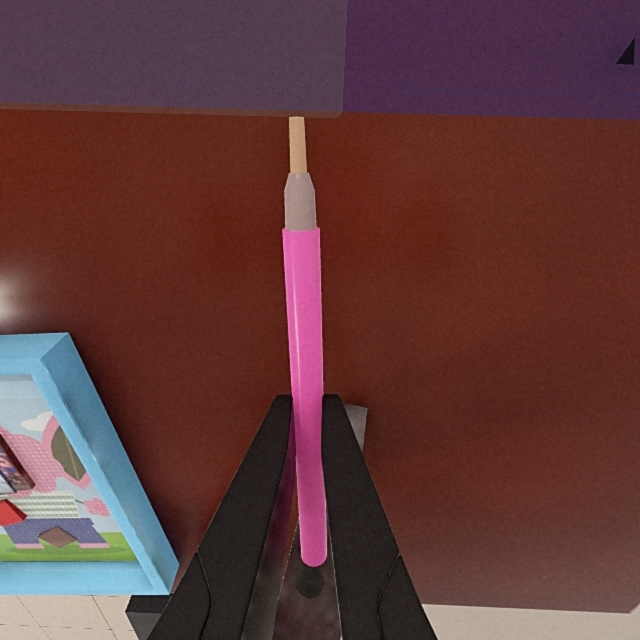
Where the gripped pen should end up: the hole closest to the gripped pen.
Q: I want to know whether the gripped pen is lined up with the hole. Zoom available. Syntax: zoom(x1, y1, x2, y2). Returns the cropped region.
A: zoom(240, 430, 400, 590)
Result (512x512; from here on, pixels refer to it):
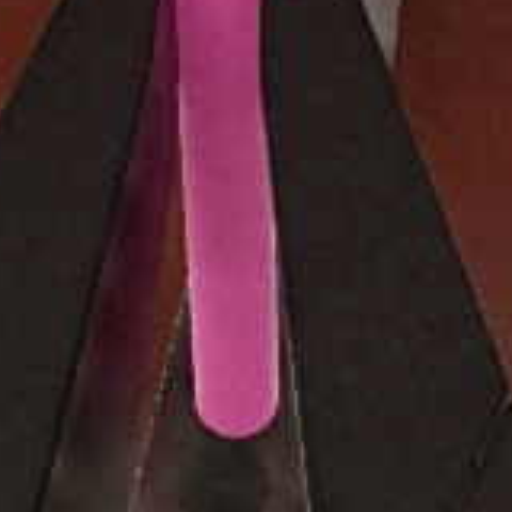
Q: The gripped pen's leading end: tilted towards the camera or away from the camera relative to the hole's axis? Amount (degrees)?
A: 7° towards
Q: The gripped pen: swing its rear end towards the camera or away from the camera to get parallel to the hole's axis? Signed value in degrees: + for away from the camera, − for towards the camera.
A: -7
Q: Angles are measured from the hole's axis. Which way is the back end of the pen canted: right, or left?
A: It's canted left.
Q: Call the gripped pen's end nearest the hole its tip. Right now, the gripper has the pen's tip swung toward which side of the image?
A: Right
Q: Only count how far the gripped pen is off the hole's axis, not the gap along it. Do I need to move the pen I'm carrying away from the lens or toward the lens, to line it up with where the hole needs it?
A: I need to move it toward the lens.
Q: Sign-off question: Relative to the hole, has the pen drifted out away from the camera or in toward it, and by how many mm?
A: Out away from the camera, 2.6 mm
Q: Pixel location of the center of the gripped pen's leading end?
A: (237, 397)
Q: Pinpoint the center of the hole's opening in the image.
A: (222, 484)
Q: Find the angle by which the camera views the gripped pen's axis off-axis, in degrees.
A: 37
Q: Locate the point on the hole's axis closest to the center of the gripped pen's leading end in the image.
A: (236, 430)
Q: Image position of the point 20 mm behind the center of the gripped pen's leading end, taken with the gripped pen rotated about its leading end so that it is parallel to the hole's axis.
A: (270, 262)
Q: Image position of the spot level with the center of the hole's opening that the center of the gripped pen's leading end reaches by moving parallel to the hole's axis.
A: (223, 452)
